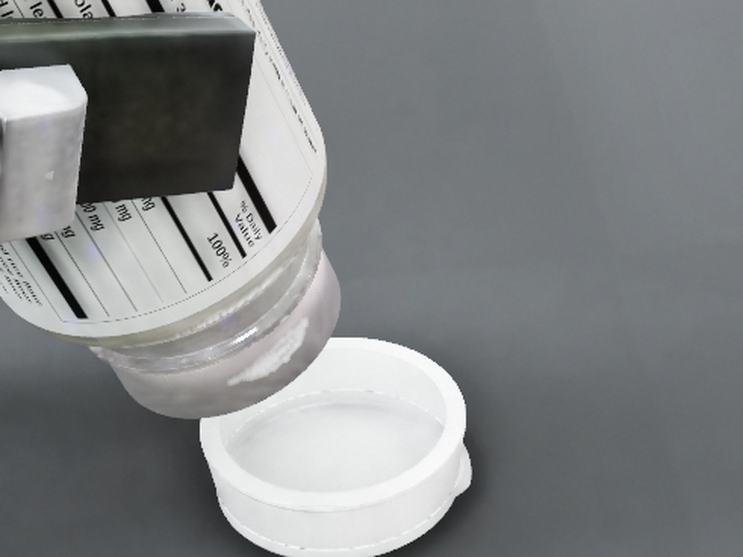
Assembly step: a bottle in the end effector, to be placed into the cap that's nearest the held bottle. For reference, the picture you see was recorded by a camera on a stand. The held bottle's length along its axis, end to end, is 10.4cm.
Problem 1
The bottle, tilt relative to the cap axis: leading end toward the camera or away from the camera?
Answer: Away
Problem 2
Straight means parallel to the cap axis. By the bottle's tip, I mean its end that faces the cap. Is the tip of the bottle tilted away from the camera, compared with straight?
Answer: Yes
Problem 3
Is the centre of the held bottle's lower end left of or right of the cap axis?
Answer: Left
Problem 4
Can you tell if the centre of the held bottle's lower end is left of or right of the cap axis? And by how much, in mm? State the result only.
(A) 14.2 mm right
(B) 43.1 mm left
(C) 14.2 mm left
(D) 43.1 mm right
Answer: C
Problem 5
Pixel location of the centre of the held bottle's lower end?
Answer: (228, 325)
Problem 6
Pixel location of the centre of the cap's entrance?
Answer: (333, 417)
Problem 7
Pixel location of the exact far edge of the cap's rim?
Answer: (323, 348)
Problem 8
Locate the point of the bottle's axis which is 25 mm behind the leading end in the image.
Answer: (161, 209)
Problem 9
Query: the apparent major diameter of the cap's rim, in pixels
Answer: 230
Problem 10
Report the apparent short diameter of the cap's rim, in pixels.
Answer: 145
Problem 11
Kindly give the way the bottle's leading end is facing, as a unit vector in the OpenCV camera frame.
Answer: [0.25, 0.61, 0.75]
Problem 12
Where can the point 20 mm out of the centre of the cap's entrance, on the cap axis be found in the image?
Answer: (323, 314)
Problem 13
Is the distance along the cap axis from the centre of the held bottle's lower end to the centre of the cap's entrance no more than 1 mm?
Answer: No
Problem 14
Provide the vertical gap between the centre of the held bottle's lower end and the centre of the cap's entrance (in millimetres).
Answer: 20.4
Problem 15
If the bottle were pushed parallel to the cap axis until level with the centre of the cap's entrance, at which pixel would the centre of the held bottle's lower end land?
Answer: (241, 430)
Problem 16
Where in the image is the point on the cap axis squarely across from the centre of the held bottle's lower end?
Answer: (323, 312)
